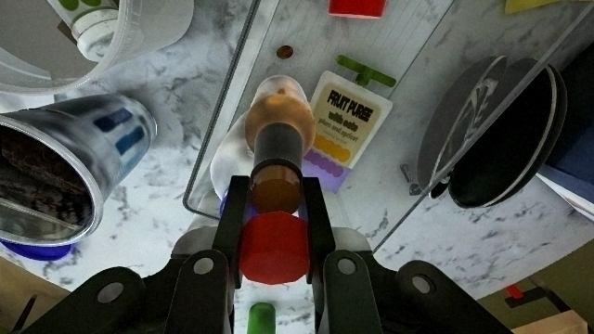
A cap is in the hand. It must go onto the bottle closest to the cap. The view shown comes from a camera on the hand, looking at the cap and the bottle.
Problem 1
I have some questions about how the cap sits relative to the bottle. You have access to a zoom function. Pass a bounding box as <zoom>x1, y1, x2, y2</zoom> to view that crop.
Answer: <zoom>180, 140, 340, 300</zoom>
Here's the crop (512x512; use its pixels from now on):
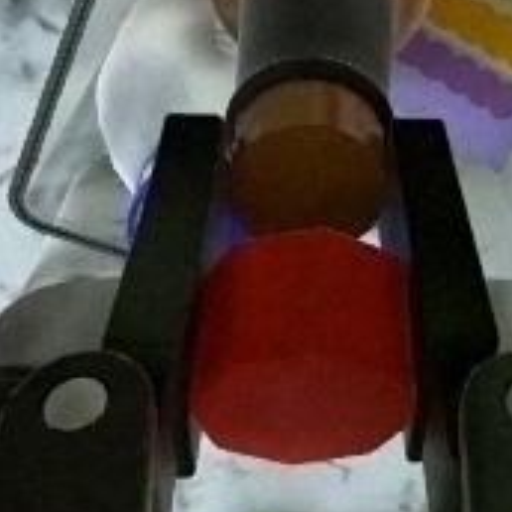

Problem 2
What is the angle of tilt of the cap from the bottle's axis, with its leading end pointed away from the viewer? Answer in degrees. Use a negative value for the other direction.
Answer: -11

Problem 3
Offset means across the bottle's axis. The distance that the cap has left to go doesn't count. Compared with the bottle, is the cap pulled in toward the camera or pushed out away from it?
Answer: Pushed out

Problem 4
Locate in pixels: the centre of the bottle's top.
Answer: [307, 192]

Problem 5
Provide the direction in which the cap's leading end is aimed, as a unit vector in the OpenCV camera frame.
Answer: [-0.06, -0.64, 0.76]

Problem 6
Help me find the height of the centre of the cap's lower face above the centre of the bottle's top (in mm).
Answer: 12.9 mm

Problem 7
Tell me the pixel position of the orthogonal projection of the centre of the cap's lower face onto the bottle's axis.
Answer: [306, 263]

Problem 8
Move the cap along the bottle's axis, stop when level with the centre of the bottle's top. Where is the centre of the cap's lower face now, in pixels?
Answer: [309, 222]

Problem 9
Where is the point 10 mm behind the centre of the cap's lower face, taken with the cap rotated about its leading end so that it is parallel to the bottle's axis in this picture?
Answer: [306, 367]
